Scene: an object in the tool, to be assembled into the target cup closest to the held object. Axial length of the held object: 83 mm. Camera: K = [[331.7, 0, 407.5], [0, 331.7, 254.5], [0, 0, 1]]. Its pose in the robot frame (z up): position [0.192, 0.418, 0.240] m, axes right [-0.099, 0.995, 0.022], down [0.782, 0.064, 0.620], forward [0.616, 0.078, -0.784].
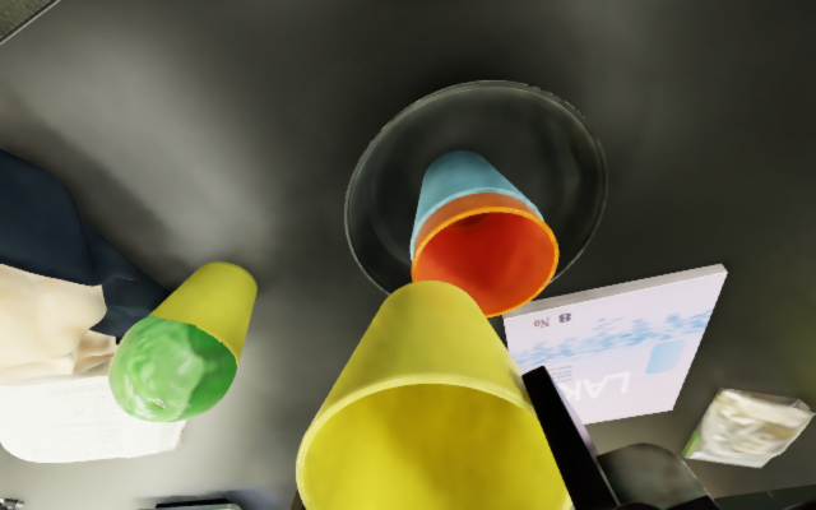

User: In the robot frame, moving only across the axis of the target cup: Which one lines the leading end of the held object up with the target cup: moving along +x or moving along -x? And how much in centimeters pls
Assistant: -x, 2.12 cm
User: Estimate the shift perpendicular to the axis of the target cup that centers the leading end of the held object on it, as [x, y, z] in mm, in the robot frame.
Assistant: [-21.2, 28.3, 0.0]
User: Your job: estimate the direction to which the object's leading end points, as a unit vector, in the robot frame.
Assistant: [0.31, 0.10, -0.95]
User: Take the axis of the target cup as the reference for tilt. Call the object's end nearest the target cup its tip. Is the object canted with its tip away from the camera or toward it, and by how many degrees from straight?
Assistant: Tip away from the camera, 18.9°
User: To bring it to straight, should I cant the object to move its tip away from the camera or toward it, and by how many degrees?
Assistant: Tip toward the camera, 18.9°
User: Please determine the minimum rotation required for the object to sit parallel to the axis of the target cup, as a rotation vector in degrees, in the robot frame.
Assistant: [-6, 18, 0]
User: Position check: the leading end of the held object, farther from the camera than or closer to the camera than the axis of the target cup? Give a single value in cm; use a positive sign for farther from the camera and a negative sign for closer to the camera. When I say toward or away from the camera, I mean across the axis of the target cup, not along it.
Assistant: 1.11
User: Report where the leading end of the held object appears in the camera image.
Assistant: (429, 327)
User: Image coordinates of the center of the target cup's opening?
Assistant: (484, 271)
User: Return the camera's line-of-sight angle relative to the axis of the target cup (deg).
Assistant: 43.2 deg
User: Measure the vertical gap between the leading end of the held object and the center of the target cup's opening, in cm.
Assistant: 2.26 cm
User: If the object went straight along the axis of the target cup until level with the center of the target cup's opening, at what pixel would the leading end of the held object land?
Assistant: (426, 296)
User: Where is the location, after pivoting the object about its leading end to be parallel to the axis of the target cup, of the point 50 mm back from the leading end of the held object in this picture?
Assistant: (438, 427)
